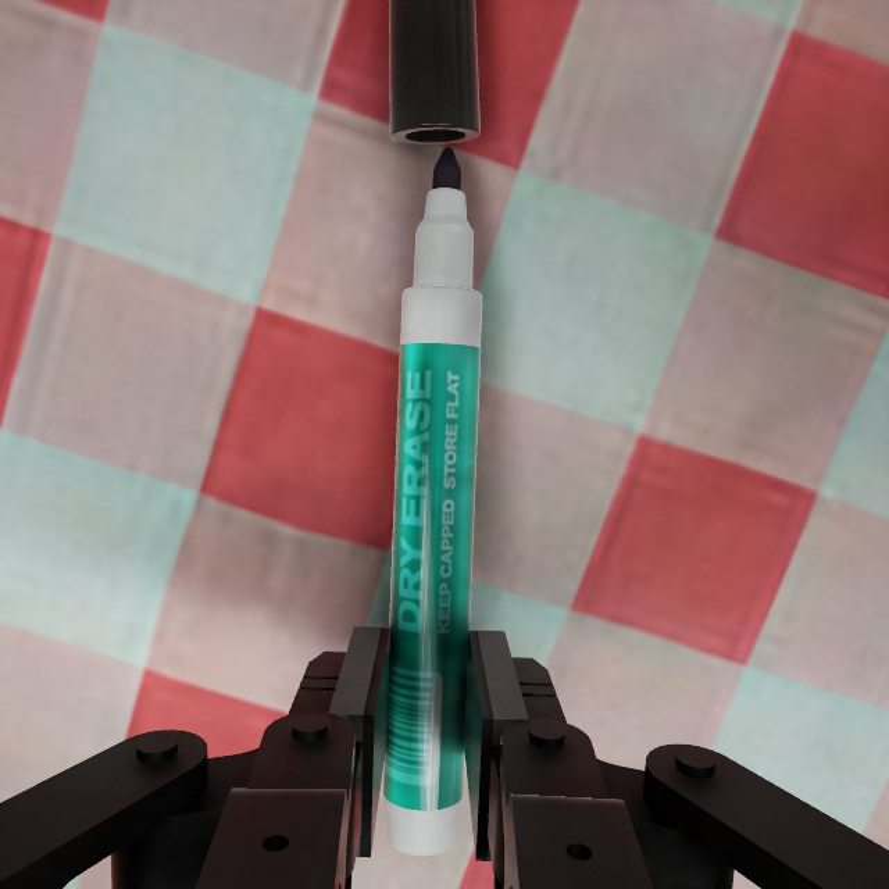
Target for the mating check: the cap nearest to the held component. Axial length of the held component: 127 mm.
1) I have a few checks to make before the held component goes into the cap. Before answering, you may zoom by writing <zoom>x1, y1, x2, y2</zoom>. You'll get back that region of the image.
<zoom>320, 70, 540, 290</zoom>
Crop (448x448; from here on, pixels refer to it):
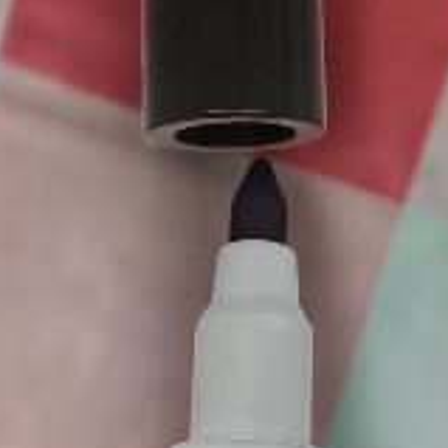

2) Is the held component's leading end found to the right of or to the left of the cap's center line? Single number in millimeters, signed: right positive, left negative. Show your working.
Leading end at [260, 159], cap at [235, 135]
Gap along the axis ≈ 2.2 mm
Pushed straight in, it lands at [260, 134]
Its miss has a component of 25.3 px right
Scale that way ≈ 11.16 px/mm
Offset = 25.3 / 11.16 = 2.3 mm
So: 2.3

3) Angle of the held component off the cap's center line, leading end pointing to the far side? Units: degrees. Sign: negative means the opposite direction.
9

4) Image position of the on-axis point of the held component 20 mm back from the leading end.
[252, 383]

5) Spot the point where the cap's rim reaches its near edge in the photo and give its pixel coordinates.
[234, 122]

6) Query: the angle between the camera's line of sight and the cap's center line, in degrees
79 degrees

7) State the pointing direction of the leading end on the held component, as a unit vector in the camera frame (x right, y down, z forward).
[0.04, -1.00, -0.02]

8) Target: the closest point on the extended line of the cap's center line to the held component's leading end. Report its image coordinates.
[235, 160]
